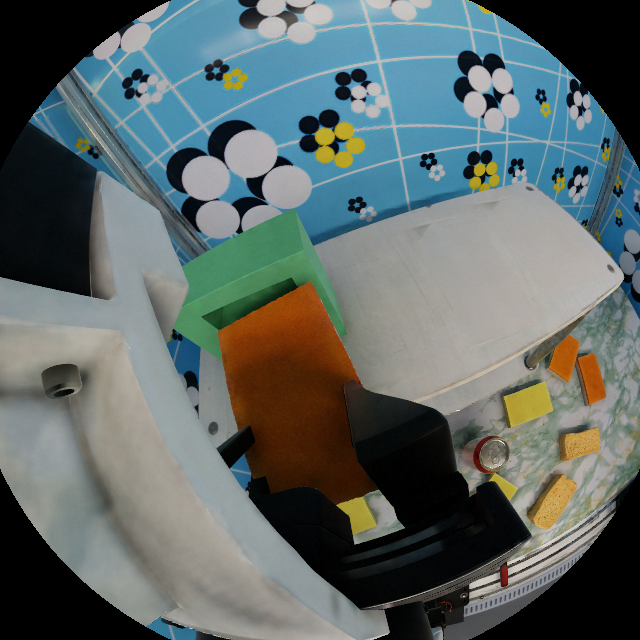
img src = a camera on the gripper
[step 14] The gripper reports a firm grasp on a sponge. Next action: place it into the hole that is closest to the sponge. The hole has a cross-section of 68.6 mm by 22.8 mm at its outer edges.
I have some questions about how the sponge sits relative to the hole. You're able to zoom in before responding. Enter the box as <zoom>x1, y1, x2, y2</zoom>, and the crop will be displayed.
<zoom>120, 190, 450, 520</zoom>
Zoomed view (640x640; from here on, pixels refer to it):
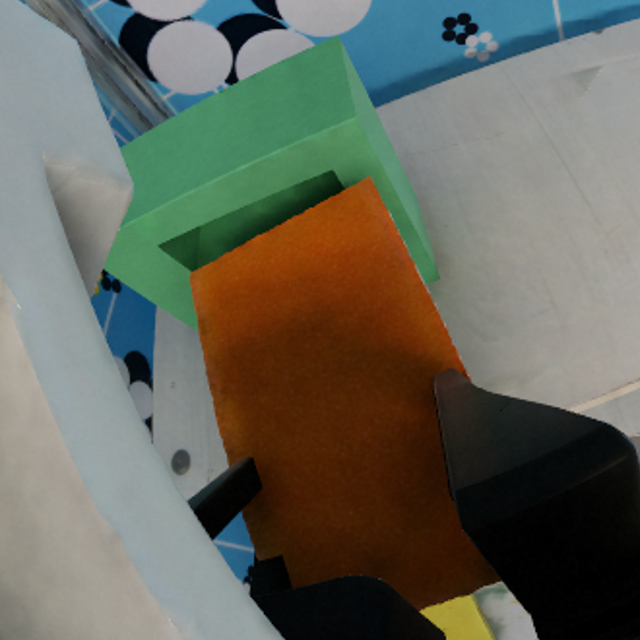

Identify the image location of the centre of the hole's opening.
(254, 229)

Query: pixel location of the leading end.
(288, 241)

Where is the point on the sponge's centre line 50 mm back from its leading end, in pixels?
(336, 383)

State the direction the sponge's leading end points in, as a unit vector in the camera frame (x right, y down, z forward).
[-0.36, -0.80, 0.49]

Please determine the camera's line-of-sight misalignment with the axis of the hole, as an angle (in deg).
50°

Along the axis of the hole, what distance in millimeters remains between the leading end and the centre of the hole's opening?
7.2 mm

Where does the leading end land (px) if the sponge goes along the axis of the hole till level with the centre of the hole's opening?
(287, 224)

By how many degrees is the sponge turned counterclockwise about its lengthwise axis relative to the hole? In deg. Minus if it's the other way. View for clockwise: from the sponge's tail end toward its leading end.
-1

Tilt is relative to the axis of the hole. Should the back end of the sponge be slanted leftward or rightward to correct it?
It should be slanted leftward.

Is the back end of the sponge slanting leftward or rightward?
It slants rightward.

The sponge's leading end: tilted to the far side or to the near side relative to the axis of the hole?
near side

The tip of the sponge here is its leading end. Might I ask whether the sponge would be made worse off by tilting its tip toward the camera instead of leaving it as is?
Yes

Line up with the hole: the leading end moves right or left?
left
